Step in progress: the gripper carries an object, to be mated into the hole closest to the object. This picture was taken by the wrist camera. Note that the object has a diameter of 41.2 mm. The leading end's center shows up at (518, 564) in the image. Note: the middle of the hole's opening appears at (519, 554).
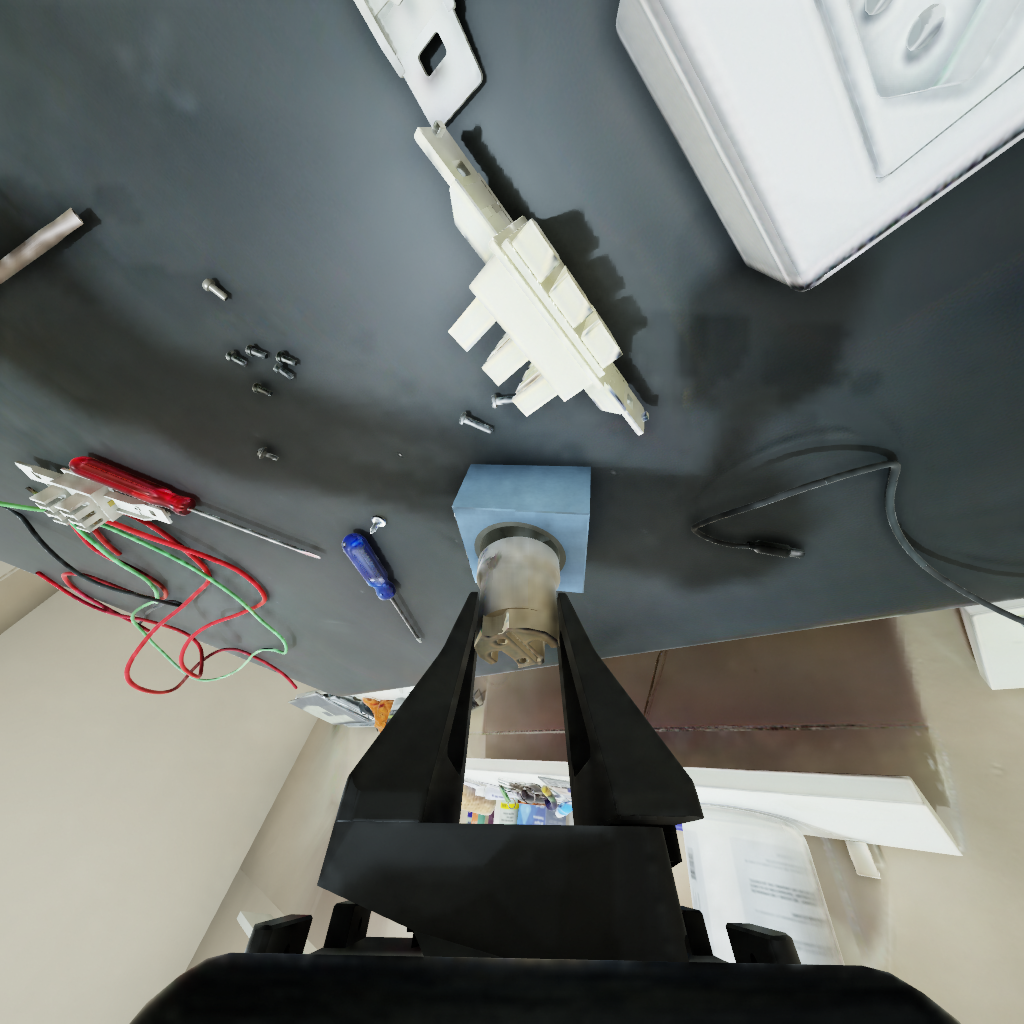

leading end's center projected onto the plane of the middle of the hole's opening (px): (520, 554)
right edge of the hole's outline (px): (559, 563)
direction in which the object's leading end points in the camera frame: [0.02, -0.65, 0.76]
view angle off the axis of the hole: 52°

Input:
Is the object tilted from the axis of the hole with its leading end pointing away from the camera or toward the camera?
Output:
away
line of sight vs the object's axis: 50°
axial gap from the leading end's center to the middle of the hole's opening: 7 mm

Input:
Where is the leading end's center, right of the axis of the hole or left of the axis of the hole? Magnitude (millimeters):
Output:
1 mm right

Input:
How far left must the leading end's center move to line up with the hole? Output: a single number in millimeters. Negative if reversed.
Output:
1
